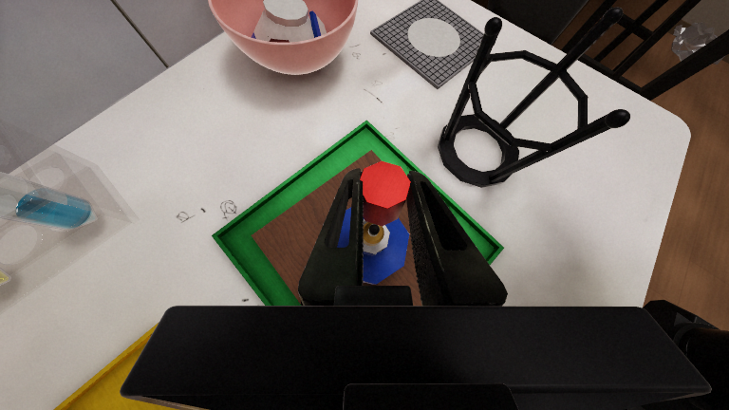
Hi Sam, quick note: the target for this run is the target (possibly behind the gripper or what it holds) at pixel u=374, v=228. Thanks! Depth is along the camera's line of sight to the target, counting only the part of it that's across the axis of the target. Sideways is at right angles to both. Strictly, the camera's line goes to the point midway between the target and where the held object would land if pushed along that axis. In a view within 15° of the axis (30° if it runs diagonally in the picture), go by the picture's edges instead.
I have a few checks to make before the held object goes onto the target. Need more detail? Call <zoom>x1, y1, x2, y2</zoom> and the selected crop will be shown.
<zoom>320, 170, 420, 270</zoom>
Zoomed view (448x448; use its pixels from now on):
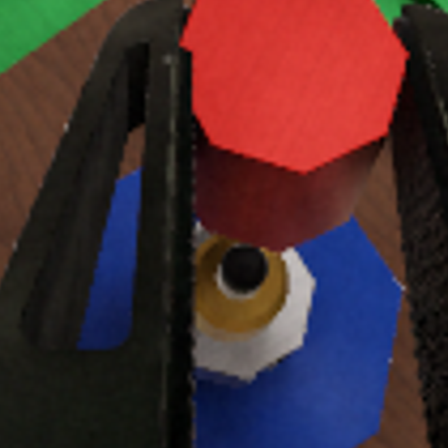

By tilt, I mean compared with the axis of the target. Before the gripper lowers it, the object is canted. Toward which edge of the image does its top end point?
Left

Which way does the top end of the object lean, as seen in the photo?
Left

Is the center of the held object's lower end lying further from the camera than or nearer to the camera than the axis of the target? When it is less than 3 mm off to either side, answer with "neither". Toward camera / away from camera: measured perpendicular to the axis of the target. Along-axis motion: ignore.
further

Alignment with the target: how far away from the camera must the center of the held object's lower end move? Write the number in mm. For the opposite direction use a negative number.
-9.2

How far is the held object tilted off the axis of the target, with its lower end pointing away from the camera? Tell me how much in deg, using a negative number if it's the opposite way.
-2.9

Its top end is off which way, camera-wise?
Away from the camera.
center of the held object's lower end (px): (269, 159)
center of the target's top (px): (245, 264)
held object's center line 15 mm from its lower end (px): (279, 109)
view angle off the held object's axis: 23.3°

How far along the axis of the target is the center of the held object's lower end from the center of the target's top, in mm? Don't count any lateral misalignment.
Hard to tell when looking along the axis: about 12 to 29 mm. A look from the side would settle it.
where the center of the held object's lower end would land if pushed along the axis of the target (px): (252, 200)
